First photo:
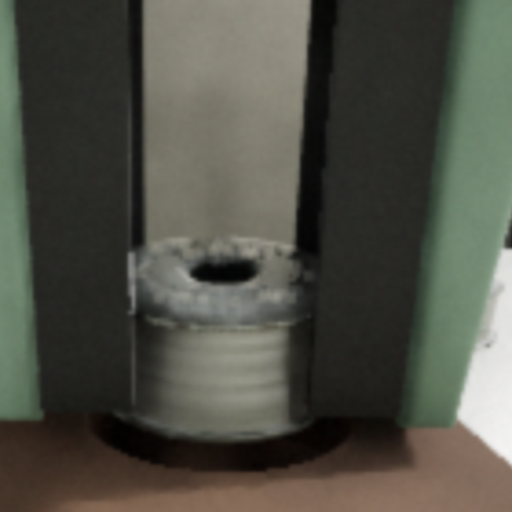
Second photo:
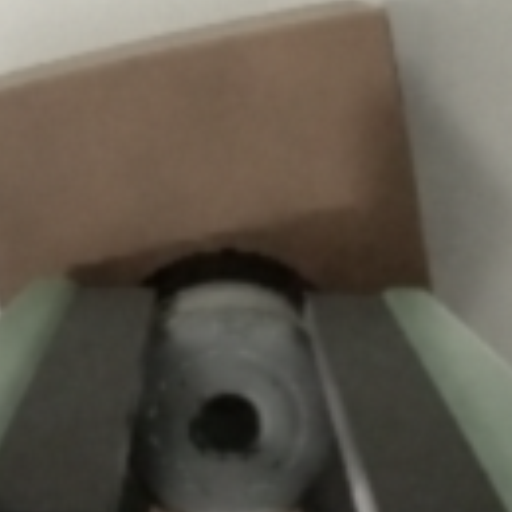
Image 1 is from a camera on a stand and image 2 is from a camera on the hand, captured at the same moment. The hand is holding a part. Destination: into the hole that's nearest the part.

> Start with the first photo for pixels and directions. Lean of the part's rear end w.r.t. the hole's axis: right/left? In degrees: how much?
0 deg
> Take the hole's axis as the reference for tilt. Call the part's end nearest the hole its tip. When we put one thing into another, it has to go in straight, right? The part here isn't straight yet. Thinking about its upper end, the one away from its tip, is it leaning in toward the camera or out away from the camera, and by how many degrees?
In toward the camera, 5 degrees.
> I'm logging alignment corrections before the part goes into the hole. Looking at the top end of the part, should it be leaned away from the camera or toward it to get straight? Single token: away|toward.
away
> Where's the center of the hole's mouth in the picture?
[219, 411]
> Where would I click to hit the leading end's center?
[217, 391]
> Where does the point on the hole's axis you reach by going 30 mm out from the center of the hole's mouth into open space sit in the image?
[230, 64]
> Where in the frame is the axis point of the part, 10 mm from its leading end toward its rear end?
[221, 289]
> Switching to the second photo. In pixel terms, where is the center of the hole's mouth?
[225, 365]
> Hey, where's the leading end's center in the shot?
[227, 384]
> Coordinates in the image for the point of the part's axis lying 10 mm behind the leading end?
[228, 418]
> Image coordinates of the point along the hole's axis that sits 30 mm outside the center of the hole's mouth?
[228, 511]
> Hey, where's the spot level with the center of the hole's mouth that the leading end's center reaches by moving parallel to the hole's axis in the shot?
[227, 379]
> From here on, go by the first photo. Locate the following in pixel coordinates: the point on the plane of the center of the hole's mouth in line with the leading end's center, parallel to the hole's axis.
[217, 405]
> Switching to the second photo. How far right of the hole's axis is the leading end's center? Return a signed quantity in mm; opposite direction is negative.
0
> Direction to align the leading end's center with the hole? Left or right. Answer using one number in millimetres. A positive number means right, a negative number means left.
0
